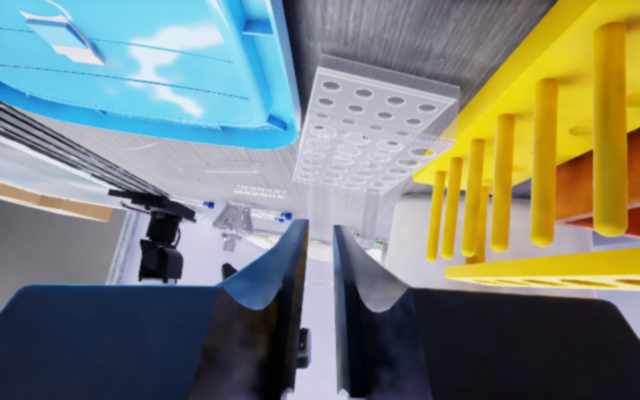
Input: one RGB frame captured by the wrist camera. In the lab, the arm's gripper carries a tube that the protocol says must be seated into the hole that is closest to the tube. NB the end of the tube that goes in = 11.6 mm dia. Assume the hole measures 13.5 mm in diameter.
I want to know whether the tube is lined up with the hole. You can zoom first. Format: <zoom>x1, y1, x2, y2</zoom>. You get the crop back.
<zoom>260, 80, 390, 210</zoom>
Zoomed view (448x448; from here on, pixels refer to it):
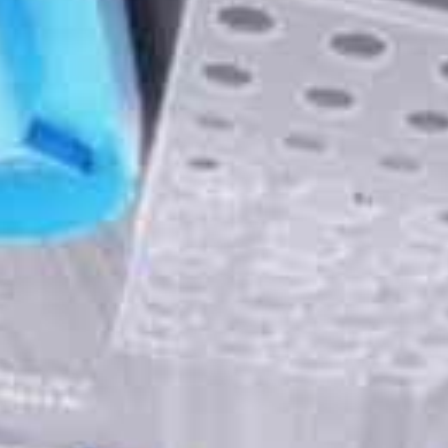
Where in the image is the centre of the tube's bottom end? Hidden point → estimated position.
(215, 182)
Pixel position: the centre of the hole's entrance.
(217, 179)
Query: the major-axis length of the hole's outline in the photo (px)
88 px
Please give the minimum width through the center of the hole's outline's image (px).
35 px
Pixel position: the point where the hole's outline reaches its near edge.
(220, 161)
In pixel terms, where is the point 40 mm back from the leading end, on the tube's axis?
(210, 418)
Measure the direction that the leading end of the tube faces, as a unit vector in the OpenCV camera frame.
[0.02, -0.88, 0.47]
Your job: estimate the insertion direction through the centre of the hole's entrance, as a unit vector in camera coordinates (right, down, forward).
[0.17, -0.96, 0.22]
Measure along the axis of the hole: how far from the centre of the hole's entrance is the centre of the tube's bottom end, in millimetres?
3.0 mm
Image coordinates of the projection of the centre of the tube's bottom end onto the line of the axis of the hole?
(214, 197)
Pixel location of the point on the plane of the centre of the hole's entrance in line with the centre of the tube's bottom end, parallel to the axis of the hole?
(219, 163)
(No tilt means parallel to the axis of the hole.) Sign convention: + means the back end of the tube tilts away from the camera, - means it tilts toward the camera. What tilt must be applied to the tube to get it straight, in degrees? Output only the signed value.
+16
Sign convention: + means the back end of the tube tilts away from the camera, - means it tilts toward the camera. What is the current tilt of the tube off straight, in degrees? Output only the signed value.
-16
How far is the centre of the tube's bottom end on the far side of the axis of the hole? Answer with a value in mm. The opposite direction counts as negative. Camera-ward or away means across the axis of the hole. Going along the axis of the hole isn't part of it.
-6.0
